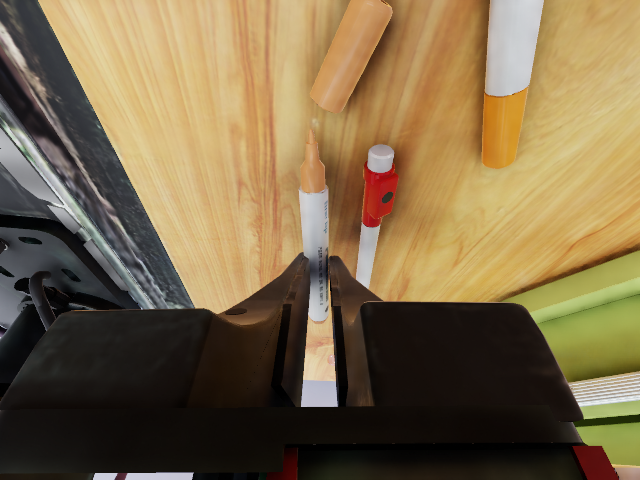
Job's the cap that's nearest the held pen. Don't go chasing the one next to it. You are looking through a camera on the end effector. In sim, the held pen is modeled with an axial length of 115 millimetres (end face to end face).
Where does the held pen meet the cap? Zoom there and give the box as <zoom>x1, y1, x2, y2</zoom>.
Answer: <zoom>240, 80, 390, 230</zoom>
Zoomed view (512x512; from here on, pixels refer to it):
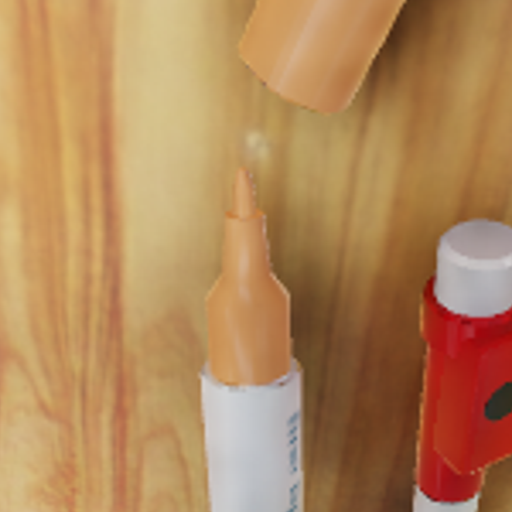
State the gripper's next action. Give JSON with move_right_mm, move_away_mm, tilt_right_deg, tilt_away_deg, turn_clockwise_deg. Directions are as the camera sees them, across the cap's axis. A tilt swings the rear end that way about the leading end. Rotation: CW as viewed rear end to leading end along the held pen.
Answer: {"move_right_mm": 0.8, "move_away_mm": 0.8, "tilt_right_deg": -28, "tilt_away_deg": 8, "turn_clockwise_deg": 0}
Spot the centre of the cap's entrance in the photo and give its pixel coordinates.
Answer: (293, 78)
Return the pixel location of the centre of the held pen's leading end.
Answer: (242, 167)
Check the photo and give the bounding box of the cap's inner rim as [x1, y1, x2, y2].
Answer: [245, 46, 339, 111]
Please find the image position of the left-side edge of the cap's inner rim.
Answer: (246, 50)
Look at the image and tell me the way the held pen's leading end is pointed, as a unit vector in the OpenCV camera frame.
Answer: [-0.02, -0.79, -0.61]
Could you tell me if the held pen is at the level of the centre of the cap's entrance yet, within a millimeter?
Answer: No
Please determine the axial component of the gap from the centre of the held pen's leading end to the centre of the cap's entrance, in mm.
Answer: 10.8
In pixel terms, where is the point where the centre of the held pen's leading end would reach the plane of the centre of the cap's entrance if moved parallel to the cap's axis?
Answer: (285, 77)
